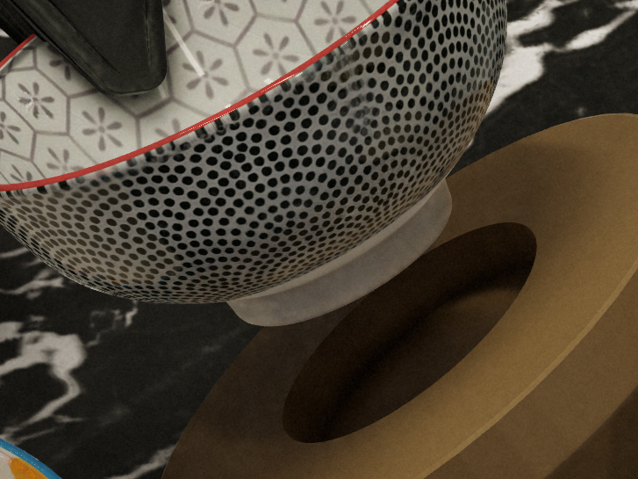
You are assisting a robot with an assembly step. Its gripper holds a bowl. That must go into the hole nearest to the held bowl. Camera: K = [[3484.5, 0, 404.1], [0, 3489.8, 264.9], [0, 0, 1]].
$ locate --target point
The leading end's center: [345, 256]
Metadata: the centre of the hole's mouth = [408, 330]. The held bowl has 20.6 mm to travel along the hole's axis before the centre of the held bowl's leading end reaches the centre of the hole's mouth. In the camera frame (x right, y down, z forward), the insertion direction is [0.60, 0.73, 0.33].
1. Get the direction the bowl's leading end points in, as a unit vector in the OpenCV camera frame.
[0.45, 0.81, 0.37]
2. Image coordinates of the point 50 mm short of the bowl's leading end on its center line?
[227, 46]
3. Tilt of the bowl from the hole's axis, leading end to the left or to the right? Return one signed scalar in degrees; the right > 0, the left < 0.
-10
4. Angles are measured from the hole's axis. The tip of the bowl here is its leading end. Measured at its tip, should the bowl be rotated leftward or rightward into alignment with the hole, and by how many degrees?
Rightward, 10°
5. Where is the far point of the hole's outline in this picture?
[374, 290]
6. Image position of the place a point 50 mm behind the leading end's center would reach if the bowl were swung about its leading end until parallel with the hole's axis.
[188, 68]
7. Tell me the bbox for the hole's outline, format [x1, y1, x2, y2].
[282, 223, 536, 442]
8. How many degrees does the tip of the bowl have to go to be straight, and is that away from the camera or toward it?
3°, toward the camera
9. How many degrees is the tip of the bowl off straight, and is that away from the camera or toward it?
3°, away from the camera
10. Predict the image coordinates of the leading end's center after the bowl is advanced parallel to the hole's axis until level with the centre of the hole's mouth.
[407, 331]
